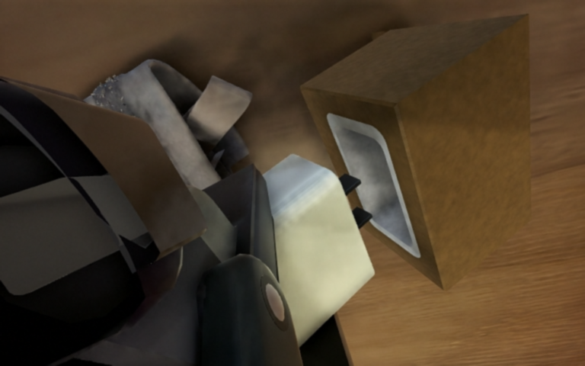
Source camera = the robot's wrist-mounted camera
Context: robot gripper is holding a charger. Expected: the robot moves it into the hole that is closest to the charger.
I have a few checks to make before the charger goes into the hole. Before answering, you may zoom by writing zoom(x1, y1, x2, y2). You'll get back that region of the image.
zoom(220, 90, 440, 310)
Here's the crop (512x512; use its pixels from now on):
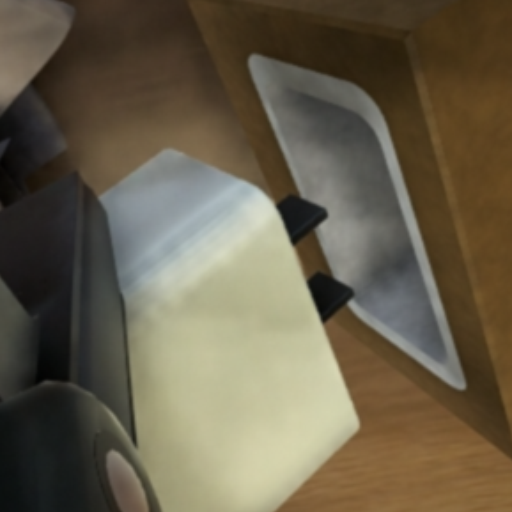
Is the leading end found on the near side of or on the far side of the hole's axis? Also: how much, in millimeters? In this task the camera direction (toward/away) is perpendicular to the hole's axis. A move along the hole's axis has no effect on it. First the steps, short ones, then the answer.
Leading end at [323, 244], hole at [357, 227]
Gap along the axis ≈ 5.5 mm
Pushed straight in, it lands at [359, 218]
Its miss has a component of 7.1 px to the near side
Scale that way ≈ 3.12 px/mm
Offset = 7.1 / 3.12 = 2.3 mm
Final answer: 2.3 mm to the near side
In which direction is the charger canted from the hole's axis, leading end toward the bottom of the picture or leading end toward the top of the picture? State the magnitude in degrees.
4 degrees up
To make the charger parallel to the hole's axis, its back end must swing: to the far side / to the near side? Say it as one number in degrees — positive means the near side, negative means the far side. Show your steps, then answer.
If it were straight, the charger would be seen about 72° from end-on
It's seen about 65° from end-on
Its back end leans 72 - 65 = 7° to the near side, so its leading end points to the far side
Final answer: -7
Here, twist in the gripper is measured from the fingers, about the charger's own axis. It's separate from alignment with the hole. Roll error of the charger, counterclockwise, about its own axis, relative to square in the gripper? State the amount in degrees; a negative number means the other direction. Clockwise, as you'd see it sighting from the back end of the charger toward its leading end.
-8
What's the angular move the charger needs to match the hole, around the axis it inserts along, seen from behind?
2 degrees counterclockwise
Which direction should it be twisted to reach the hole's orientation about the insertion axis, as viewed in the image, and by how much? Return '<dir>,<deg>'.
counterclockwise,2
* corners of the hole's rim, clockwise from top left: [258, 77], [372, 117], [454, 374], [348, 298]
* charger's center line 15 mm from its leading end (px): [230, 324]
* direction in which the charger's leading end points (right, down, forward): [0.76, -0.58, 0.28]
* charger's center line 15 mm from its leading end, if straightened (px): [221, 318]
